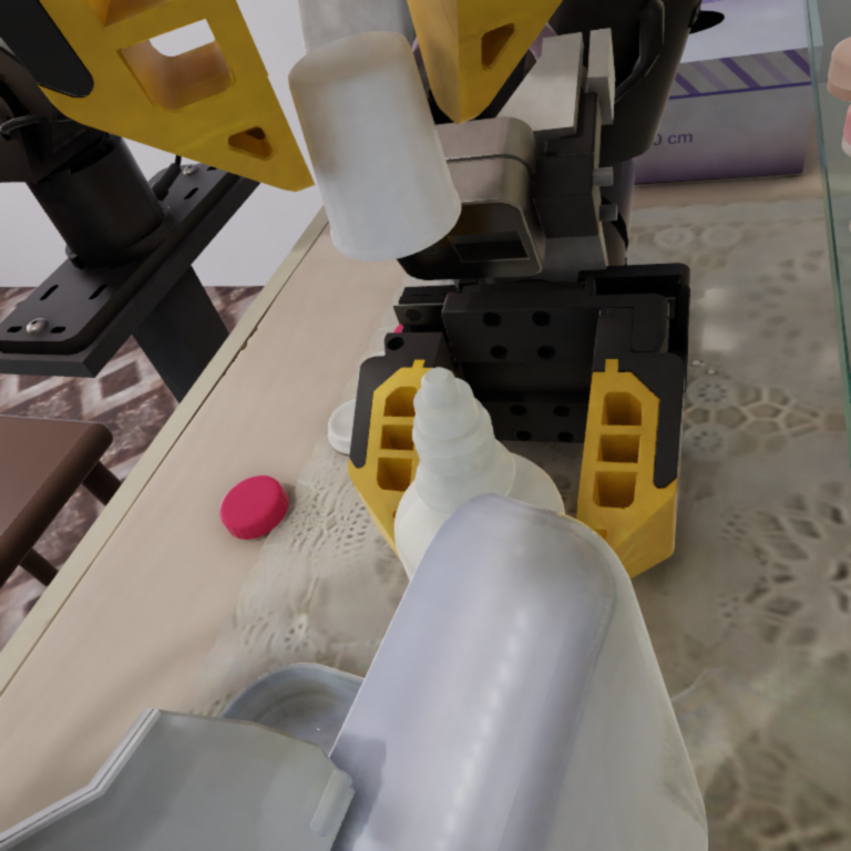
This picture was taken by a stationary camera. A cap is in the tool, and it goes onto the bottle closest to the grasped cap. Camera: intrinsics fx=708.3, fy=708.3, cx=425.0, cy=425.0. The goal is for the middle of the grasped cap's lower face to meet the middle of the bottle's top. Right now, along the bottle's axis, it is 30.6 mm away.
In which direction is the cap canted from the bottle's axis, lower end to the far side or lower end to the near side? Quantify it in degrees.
far side, 1 degree
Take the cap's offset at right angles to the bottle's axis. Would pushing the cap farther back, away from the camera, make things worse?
Yes
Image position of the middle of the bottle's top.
(436, 375)
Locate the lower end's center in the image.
(396, 223)
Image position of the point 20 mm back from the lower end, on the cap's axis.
(365, 118)
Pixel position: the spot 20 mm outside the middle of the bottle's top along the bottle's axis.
(412, 297)
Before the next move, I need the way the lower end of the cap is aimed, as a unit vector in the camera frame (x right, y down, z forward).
[0.23, 0.67, 0.70]
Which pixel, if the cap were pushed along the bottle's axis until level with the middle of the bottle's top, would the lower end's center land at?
(434, 347)
